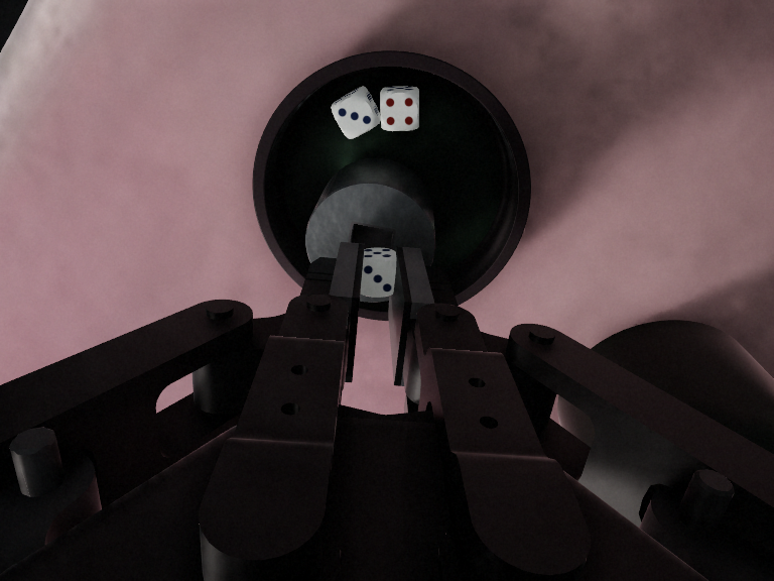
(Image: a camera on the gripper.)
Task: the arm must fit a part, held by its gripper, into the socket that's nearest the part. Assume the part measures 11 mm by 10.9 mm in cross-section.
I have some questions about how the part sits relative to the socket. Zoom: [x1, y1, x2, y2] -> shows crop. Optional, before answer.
[330, 200, 440, 310]
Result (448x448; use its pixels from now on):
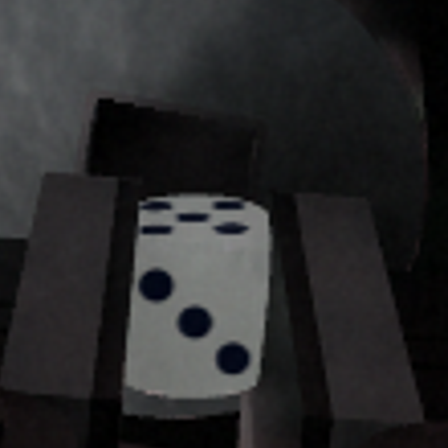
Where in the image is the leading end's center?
(192, 268)
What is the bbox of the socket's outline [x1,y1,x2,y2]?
[71, 97, 260, 277]
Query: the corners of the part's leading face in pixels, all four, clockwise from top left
(113, 194), (270, 192), (269, 340), (117, 342)
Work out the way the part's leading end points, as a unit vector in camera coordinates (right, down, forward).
[-0.03, -0.37, 0.93]
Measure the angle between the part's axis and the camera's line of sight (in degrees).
19
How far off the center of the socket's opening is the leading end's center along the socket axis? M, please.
0.002 m
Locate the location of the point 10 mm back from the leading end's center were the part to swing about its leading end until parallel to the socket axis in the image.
(182, 333)
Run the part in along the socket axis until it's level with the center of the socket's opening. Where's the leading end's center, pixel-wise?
(194, 254)
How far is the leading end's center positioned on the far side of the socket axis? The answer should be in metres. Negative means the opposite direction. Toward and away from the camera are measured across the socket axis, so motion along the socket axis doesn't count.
0.005
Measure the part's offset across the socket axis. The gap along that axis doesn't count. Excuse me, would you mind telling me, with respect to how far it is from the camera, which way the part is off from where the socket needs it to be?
Too far from the camera
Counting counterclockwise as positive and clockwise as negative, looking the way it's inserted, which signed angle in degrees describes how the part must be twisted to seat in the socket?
-11°
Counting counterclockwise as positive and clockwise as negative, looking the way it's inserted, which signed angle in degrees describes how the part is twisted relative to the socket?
11°
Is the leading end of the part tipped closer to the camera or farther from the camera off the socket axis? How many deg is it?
7 degrees farther
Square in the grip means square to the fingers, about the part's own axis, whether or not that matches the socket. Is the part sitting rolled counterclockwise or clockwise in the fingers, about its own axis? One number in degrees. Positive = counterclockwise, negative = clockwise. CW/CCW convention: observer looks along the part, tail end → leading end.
6
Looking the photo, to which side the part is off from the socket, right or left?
Right
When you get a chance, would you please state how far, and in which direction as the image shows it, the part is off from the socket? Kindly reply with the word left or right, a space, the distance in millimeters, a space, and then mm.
right 3 mm
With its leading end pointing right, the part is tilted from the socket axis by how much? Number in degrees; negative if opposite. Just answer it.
-3
